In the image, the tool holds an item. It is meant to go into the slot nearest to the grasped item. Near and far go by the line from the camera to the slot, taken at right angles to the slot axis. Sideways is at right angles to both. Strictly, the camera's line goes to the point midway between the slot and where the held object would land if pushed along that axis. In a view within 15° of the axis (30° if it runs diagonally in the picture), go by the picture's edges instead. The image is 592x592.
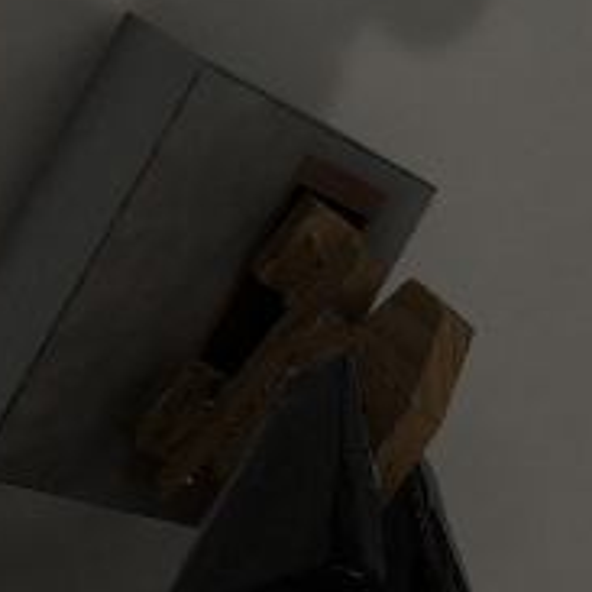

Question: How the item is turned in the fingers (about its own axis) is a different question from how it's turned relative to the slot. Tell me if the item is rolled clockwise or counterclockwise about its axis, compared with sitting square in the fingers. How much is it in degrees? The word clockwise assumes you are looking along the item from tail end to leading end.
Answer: counterclockwise, 0.5°

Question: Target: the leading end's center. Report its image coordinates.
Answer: (239, 323)

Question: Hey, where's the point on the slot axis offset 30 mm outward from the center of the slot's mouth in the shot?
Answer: (338, 438)

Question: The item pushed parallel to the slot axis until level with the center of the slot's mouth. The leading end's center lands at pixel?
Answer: (232, 313)

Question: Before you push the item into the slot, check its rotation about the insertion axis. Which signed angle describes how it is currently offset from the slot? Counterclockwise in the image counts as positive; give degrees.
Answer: -9.2°

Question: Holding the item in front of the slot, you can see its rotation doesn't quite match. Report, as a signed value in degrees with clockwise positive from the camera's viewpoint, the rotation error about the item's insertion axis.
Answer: +9.2 degrees

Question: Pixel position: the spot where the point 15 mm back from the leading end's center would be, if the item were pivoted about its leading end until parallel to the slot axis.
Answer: (275, 371)

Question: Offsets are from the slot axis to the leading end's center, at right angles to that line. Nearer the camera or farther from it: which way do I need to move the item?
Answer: Farther from it.

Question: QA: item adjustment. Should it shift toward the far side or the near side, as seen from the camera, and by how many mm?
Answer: Far side, 6 mm

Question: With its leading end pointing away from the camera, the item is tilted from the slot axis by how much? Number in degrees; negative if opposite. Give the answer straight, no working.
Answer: -0.2

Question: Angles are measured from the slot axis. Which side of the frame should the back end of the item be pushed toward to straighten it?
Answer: Right

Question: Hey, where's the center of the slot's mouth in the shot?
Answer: (258, 333)

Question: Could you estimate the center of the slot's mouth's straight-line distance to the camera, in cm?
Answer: 14.8 cm

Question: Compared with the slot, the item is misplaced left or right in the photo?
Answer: Left

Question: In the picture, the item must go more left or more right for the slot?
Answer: More right
